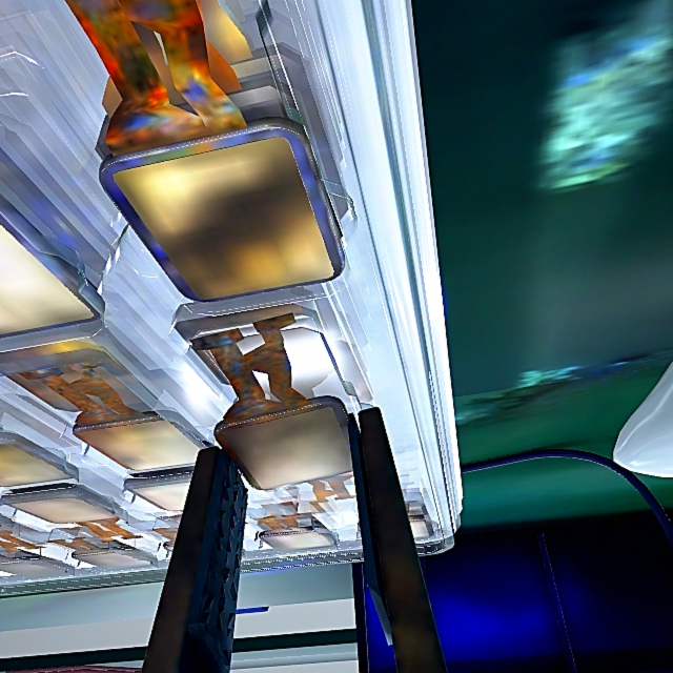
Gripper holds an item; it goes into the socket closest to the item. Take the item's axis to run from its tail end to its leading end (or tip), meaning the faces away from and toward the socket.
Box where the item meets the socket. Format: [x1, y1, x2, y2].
[120, 170, 510, 560]
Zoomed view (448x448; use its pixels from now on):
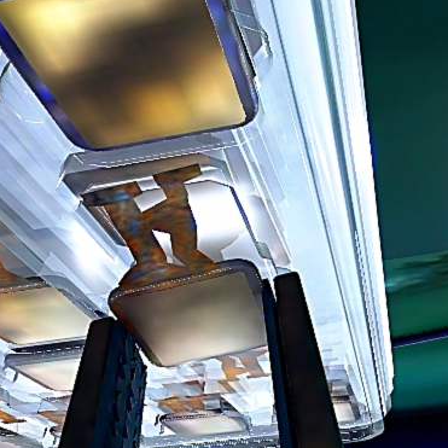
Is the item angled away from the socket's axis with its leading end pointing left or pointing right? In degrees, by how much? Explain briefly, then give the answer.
Leading end at (199, 313)
10 mm back along its center line: (202, 351)
If it were straight, that would be at (199, 354)
The difference has a component of 2.9 px right
At about 4.36 px/mm, that's 2.9 / 4.36 = 0.7 mm
Its tail end leans asin(0.7 / 10) = 4° that way, so its leading end points left
So: left, 4°
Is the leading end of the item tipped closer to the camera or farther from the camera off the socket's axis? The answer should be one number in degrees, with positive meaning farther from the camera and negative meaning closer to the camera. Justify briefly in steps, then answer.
If it were straight, the item would be seen about 68° from end-on
It's seen about 59° from end-on
Its tail end leans 68 - 59 = 9° closer to the camera, so its leading end points farther from the camera
So: 9
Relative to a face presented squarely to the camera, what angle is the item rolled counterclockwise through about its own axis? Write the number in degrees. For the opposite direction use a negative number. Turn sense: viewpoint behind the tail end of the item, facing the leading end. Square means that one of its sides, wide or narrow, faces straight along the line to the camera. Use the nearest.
13
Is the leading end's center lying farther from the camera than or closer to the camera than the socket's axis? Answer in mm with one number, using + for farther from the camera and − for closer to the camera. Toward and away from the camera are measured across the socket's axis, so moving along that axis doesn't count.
4.9
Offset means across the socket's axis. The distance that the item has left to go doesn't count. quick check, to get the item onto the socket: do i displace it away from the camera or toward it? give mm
toward the camera, 4.9 mm
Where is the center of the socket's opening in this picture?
(198, 272)
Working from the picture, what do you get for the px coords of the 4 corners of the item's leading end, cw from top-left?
(100, 288), (252, 252), (282, 334), (155, 363)
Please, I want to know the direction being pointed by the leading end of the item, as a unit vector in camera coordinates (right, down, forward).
[-0.13, -0.74, 0.66]
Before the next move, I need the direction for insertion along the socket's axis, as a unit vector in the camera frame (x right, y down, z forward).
[-0.06, -0.84, 0.53]
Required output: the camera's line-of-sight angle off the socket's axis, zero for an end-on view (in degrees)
65°
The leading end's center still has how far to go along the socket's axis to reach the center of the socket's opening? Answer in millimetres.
8.5 mm
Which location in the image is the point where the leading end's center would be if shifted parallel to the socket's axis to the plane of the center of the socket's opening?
(198, 280)
